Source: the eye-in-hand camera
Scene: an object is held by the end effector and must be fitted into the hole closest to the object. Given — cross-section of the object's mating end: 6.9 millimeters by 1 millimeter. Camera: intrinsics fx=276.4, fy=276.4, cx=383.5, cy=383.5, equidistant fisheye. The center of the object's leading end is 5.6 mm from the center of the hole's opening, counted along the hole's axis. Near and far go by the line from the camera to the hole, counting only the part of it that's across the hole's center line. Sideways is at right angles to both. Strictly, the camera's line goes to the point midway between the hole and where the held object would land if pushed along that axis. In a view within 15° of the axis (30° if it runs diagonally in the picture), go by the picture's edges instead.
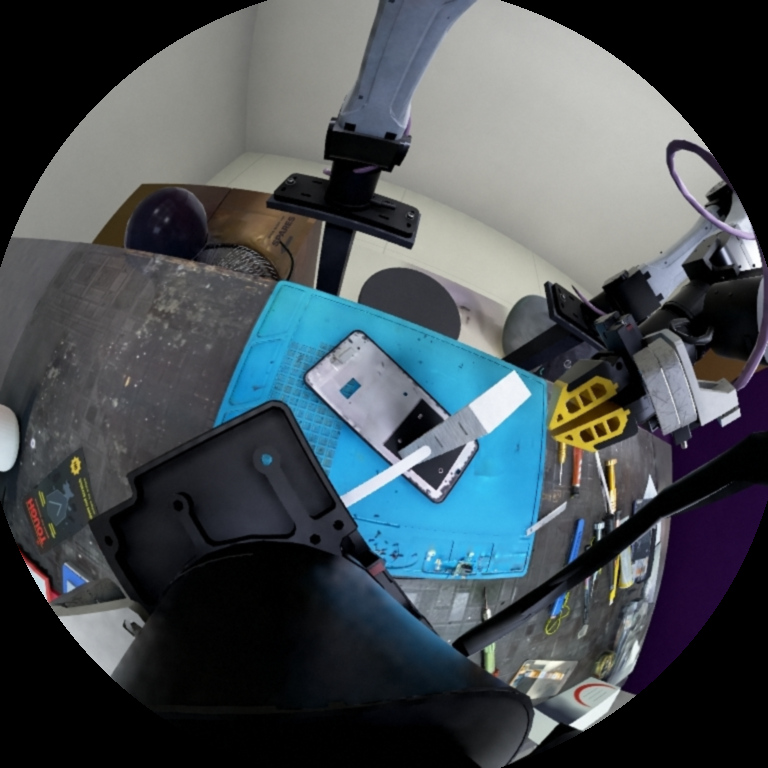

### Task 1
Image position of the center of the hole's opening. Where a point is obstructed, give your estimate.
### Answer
(438,441)
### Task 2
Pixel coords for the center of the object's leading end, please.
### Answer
(429,448)
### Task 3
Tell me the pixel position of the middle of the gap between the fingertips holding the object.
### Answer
(272,539)
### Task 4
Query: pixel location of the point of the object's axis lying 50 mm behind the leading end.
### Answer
(358,493)
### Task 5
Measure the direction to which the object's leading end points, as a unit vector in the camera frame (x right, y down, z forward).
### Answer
[0.83, -0.44, 0.34]
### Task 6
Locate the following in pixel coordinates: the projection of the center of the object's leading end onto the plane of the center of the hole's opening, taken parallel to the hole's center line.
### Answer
(436,443)
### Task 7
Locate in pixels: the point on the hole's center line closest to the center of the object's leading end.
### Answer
(431,446)
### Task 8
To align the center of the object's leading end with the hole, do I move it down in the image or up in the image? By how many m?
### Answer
Up, 0.0002 m
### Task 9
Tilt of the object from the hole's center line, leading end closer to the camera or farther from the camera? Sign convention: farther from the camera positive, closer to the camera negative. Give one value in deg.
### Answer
-3.2
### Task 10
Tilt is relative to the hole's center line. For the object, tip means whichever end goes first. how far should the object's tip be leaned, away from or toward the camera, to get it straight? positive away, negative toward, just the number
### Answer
+3.2°
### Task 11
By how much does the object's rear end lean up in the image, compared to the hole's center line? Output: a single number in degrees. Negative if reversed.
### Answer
1.8
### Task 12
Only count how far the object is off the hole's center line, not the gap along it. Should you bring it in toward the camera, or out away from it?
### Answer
In toward the camera
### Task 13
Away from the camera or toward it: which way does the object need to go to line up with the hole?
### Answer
toward
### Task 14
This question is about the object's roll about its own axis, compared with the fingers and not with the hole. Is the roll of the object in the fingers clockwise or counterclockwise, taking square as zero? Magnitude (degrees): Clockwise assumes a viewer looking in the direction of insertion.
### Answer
Unclear from this view: probably between 28.0 degrees clockwise and 13.0 degrees counterclockwise. A closer look or another angle would help.
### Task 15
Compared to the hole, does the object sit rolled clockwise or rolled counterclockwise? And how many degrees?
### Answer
Unclear from this view: somewhere between 19.0 degrees clockwise and 22.0 degrees counterclockwise. I'd look again from closer, or from another side.
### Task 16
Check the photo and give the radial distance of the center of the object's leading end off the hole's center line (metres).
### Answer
0.0034 m
